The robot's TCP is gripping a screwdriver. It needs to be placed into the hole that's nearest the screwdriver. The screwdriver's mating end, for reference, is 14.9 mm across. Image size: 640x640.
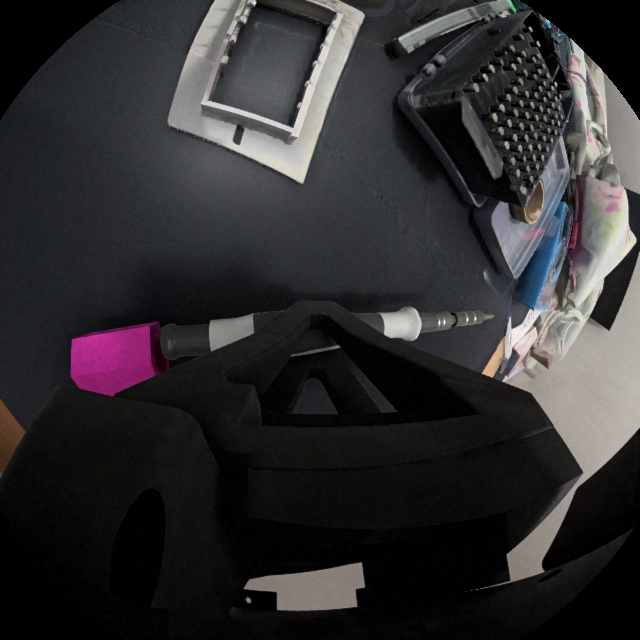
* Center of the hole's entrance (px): (160, 355)
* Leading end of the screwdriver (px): (165, 342)
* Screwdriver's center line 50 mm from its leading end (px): (296, 332)
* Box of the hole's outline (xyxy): [153, 333, 166, 376]
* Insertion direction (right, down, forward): [-0.93, 0.14, -0.34]
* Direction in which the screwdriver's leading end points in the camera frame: [-0.96, 0.07, -0.26]
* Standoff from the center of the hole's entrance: 5 mm
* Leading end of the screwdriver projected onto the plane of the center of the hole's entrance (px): (153, 343)
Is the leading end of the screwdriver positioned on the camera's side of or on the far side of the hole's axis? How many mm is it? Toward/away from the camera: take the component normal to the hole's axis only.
Camera's side, 8 mm
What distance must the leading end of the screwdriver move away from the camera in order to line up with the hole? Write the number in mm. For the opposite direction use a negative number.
8
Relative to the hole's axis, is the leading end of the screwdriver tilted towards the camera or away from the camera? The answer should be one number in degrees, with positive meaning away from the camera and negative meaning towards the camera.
5
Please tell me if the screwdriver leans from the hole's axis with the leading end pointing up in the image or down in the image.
Up
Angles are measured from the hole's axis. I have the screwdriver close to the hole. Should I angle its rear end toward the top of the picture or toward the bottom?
Top
